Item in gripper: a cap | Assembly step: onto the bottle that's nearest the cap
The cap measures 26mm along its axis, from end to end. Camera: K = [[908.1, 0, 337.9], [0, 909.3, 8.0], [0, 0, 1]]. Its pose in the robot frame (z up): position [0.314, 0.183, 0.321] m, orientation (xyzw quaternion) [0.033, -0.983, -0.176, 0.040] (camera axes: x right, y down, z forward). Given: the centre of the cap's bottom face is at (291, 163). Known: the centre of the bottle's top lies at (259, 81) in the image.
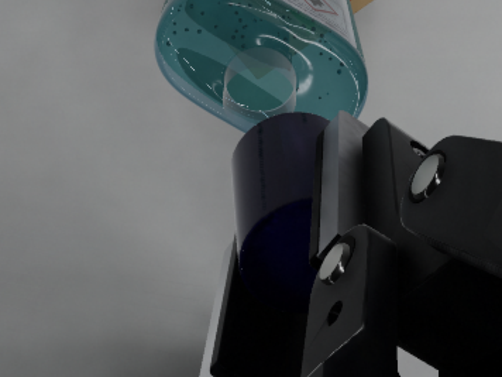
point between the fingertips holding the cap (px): (327, 204)
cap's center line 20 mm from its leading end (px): (306, 233)
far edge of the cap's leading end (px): (291, 212)
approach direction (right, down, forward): [-0.07, -0.35, 0.94]
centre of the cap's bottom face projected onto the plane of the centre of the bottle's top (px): (289, 87)
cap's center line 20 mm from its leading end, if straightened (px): (294, 225)

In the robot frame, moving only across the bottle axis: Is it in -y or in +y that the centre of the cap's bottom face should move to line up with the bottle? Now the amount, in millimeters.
-y, 1.2 mm

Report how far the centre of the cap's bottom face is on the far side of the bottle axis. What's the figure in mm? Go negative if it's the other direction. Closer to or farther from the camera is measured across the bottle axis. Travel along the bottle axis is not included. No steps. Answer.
1.6

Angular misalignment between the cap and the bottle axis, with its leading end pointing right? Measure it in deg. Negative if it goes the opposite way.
-6

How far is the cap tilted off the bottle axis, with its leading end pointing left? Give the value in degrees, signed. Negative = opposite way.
6

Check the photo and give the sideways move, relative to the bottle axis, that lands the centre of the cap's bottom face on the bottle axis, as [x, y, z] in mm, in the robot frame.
[6.5, -1.2, 0.0]

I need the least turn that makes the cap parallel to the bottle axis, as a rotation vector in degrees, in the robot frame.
[5, 6, 0]

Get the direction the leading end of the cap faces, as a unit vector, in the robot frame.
[0.11, -0.08, -0.99]

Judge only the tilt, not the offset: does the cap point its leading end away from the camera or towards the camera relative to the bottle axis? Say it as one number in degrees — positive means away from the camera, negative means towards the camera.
-5
